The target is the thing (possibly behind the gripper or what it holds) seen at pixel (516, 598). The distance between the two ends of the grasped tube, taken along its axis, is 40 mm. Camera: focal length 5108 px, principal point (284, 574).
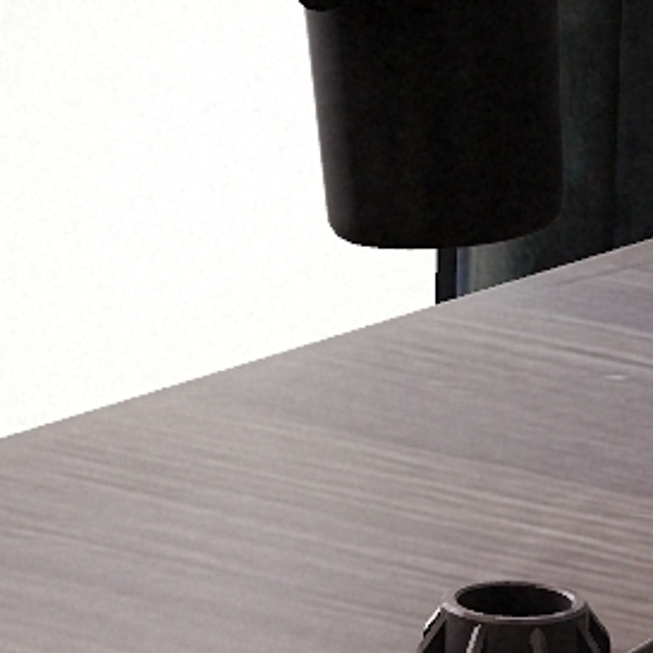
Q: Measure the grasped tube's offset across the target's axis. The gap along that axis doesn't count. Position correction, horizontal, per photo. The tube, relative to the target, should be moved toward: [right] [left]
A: Right
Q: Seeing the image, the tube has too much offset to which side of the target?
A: The left
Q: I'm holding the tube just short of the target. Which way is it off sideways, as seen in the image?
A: Left.
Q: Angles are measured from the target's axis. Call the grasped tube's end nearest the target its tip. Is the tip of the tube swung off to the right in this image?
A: Yes.
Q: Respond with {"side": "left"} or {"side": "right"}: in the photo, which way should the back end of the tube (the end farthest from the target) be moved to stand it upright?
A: {"side": "right"}
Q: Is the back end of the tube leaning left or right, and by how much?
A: Left, 5°
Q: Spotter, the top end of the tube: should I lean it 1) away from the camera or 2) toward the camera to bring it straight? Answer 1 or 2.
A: 2
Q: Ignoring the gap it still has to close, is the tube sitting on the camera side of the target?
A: No
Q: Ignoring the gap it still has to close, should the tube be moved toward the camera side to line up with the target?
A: Yes
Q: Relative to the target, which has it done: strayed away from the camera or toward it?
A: away
